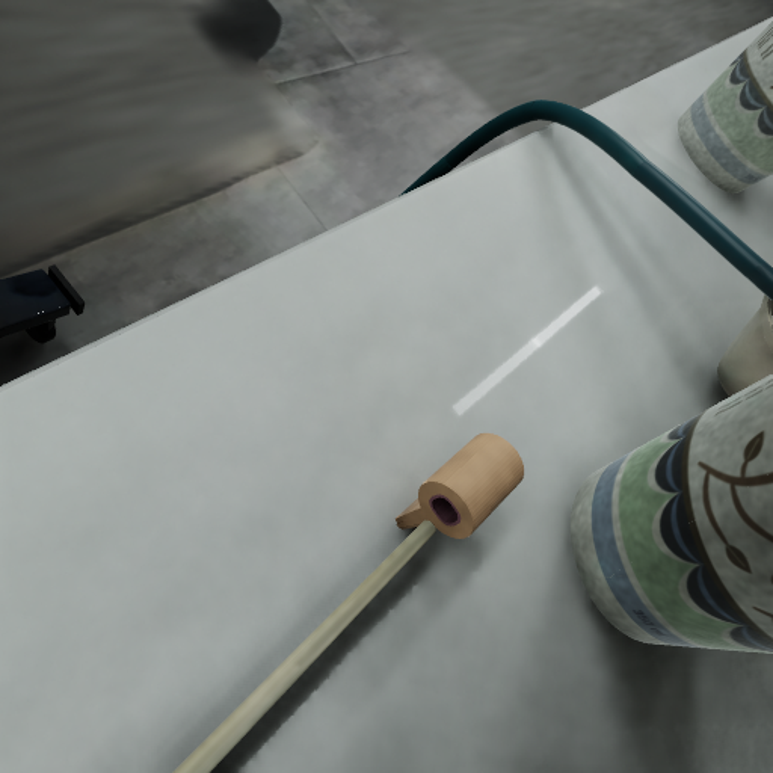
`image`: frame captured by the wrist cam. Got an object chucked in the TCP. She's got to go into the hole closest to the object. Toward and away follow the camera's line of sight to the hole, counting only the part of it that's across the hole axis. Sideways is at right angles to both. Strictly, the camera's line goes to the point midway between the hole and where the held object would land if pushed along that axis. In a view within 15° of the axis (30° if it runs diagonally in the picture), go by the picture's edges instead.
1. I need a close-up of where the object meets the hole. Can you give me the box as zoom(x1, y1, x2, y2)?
zoom(350, 430, 510, 590)
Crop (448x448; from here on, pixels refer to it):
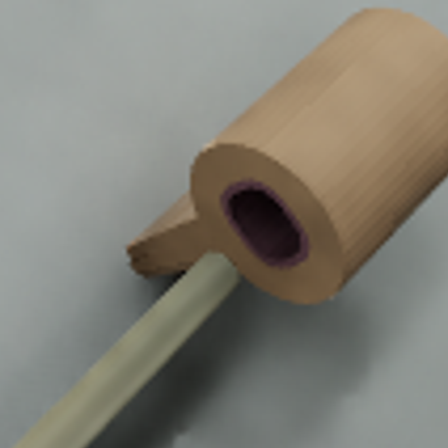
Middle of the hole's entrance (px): (264, 224)
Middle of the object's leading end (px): (226, 265)
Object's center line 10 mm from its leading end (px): (156, 336)
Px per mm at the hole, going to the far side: 6.5
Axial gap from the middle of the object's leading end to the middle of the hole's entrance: 1.3 mm
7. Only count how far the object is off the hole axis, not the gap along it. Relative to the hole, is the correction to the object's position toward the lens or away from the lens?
Toward the lens
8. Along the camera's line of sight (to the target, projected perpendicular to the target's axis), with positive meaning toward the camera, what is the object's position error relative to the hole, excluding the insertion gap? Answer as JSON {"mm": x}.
{"mm": -7.1}
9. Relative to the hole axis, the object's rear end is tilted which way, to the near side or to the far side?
Far side
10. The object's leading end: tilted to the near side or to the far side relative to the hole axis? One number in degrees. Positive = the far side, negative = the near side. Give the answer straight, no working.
-4
